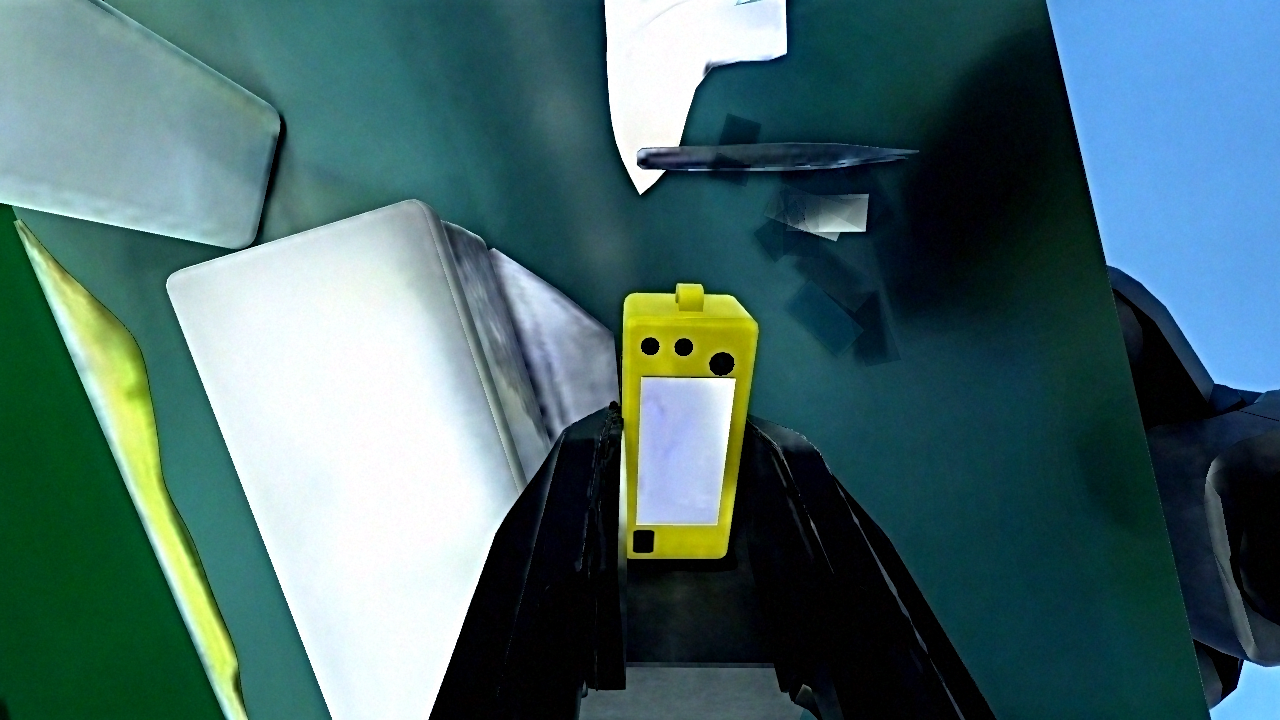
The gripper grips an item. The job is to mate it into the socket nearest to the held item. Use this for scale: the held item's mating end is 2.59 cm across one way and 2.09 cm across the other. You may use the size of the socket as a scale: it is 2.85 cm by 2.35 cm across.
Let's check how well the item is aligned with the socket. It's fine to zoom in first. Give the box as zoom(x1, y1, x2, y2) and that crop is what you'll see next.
zoom(480, 160, 980, 660)
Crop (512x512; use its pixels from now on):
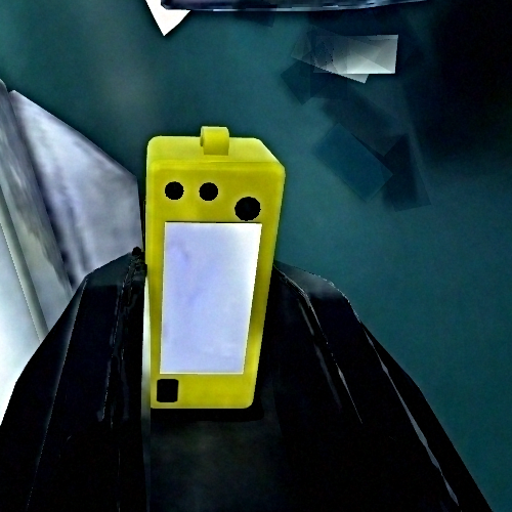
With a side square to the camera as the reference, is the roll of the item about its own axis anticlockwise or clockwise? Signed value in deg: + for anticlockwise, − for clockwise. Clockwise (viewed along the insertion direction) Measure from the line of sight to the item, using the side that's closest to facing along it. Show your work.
Across its leading end, its midline runs from (144,379) to (244,379)
Square to the camera, that would run from (145,374) to (245,385)
So it's rolled about 8° anticlockwise
Answer: 8
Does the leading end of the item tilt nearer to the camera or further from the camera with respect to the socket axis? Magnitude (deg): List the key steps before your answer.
If it were straight, the item would be seen about 41° from end-on
It's seen about 46° from end-on
Its rear end leans 46 - 41 = 5° further from the camera, so its leading end points nearer to the camera
Answer: 5 deg nearer
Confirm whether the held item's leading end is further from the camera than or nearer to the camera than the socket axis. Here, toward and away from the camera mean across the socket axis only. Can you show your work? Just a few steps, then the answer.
Leading end at (194,379), socket at (201,380)
Gap along the axis ≈ 2.4 mm
Pushed straight in, it lands at (194,386)
Its miss has a component of 6.5 px nearer to the camera
Scale that way ≈ 3.14 px/mm
Offset = 6.5 / 3.14 = 2.1 mm
Answer: nearer
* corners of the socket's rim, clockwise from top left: (148,346), (248,347), (265,421), (145,420)
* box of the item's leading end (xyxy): [144, 352, 252, 411]
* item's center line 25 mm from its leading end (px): (200,296)
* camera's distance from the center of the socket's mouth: 12.4 cm
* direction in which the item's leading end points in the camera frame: [-0.03, 0.92, 0.39]
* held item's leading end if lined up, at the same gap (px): (202,374)
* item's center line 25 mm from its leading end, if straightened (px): (201,302)
